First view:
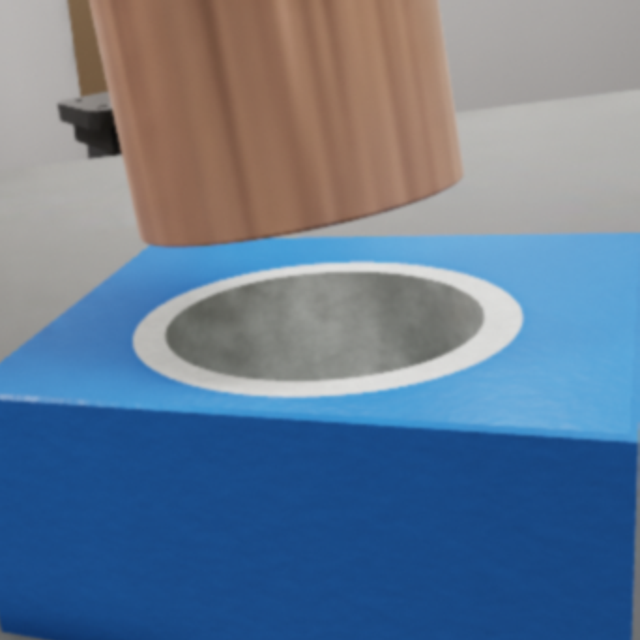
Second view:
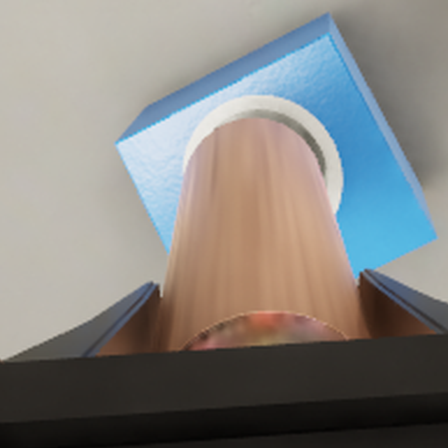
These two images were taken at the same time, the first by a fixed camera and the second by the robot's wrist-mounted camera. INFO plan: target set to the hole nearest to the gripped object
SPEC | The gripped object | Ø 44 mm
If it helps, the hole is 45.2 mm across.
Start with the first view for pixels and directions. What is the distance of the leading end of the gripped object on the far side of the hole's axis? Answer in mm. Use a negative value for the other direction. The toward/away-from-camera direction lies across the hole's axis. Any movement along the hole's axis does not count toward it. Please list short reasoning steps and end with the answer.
The first view: leading end at [296, 206], hole at [318, 319]
The second view: leading end at [252, 188], hole at [261, 176]
Let g be the gap along the axis, d the offset away from the first view's camera, and s the offset to the right in the first view
s ≈ -2.0 mm
In the first view it looks 16.0 mm out along the axis: 0.94 g + 0.34 d = 16.0
In the second view it looks -2.0 mm across the axis (right is positive): 0.84 d - 0.55 s = -2.0
Solving: g = 18.4 mm, d = -3.7 mm
Answer: -3.7
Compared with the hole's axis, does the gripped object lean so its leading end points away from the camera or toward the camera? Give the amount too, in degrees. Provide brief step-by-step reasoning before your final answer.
If it were straight, the gripped object would be seen about 76° from end-on
It's seen about 81° from end-on
Its tail end leans 81 - 76 = 5° away from the camera, so its leading end points toward the camera
Answer: Toward, 5 degrees
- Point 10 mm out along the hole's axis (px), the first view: [314, 254]
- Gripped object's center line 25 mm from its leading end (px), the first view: [263, 23]
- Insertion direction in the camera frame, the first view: [0.15, 0.93, 0.33]
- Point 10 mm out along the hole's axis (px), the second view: [258, 189]
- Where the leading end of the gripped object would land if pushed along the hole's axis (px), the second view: [258, 164]
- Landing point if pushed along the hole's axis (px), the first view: [305, 329]
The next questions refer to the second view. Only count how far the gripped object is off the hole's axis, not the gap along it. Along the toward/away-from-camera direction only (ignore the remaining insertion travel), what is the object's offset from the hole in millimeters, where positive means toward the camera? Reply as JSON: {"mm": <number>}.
{"mm": 3.7}
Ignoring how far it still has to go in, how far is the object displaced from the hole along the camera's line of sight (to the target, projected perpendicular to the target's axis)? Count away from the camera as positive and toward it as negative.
-3.7 mm
